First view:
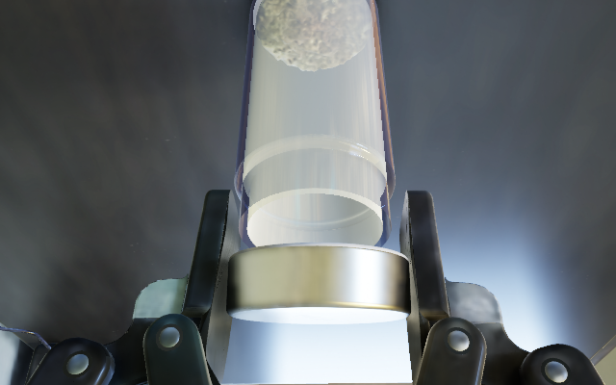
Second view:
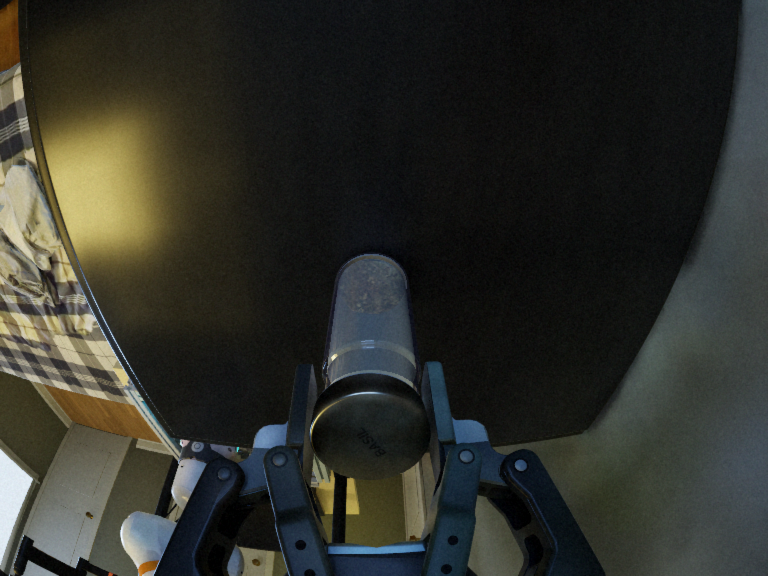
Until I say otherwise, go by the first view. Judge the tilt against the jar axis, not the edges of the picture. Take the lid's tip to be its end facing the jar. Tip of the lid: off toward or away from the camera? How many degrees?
Toward, 17°
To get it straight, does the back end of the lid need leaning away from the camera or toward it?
Toward the camera
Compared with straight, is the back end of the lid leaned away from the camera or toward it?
Away from the camera
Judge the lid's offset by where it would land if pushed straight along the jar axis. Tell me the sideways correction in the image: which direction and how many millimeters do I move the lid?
Left, 0.9 mm
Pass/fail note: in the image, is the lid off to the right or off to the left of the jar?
Off to the right
